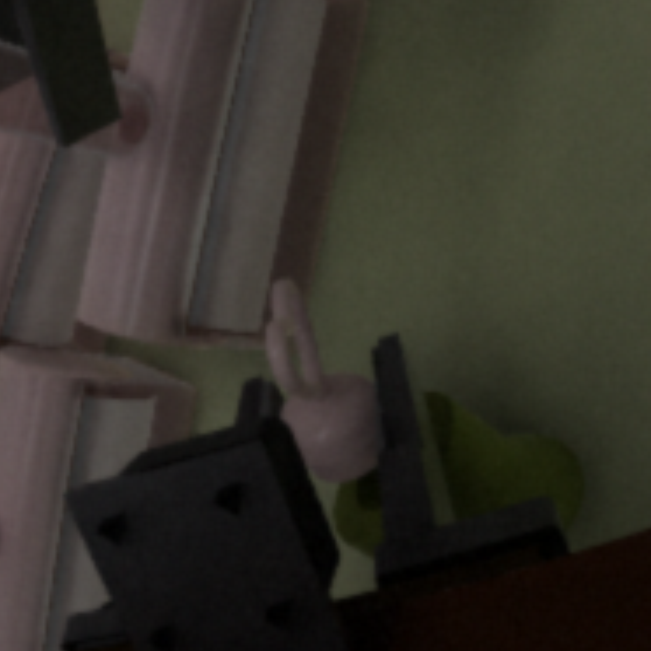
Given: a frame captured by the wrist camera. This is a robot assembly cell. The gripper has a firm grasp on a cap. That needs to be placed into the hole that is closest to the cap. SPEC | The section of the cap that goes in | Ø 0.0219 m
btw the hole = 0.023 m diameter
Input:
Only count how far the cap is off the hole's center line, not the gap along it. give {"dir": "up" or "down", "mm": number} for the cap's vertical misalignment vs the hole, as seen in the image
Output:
{"dir": "down", "mm": 2.4}
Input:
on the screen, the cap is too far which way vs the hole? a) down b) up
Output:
a
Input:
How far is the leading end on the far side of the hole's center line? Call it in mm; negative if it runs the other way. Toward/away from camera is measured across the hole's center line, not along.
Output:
-2.2
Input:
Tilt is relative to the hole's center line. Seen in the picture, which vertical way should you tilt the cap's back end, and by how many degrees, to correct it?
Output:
Down, 22°
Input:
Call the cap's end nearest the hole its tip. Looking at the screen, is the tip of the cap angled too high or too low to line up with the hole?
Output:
Too low
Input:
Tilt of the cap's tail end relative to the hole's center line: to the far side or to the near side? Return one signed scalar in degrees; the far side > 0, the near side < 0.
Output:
-17
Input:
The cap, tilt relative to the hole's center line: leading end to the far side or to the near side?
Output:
far side
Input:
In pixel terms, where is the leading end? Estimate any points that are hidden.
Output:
(349, 450)
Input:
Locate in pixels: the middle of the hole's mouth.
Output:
(391, 465)
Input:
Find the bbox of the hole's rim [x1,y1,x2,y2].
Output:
[356, 421, 427, 511]
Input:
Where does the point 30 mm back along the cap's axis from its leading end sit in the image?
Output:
(293, 343)
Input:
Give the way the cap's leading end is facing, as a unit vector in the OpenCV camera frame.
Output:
[0.35, 0.83, 0.43]
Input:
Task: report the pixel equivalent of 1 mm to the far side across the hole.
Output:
2.1
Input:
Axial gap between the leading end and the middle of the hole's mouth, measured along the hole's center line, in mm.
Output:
11.3 mm
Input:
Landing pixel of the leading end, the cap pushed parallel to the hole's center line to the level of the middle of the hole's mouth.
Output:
(388, 477)
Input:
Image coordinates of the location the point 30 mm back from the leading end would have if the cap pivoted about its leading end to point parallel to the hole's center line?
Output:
(237, 373)
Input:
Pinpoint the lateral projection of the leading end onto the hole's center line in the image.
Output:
(352, 439)
